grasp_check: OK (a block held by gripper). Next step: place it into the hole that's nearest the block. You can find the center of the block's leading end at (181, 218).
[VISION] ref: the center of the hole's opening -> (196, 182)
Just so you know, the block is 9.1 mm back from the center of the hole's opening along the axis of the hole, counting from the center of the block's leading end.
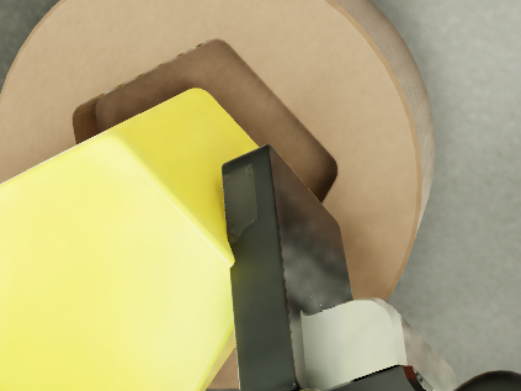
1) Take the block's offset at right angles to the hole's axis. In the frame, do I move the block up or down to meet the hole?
up

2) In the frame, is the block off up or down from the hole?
down

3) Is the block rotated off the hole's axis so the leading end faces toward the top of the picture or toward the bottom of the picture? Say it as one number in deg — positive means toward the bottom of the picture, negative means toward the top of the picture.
-1
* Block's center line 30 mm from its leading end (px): (116, 275)
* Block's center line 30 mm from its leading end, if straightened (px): (119, 273)
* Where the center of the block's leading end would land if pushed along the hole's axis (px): (197, 205)
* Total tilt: 1 deg
